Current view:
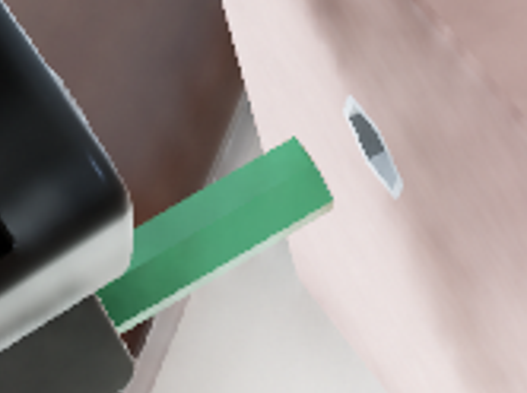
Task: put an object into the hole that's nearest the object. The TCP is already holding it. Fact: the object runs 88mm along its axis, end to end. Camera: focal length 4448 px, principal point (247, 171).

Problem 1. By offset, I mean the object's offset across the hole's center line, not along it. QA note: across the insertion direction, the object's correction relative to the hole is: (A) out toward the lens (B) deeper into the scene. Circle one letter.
B

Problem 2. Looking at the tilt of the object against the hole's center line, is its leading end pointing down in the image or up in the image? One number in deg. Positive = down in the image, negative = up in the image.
-2

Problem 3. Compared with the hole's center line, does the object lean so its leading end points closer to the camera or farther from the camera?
Closer

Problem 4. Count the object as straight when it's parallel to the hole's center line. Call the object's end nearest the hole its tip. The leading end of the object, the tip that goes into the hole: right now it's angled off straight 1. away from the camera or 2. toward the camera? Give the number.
2
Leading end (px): (316, 171)
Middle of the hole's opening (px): (372, 147)
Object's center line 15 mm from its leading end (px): (169, 256)
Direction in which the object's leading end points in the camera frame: [0.86, -0.50, 0.11]
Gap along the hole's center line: 6.0 mm
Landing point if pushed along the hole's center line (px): (374, 140)
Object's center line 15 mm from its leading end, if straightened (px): (168, 250)
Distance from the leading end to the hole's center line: 2.1 mm
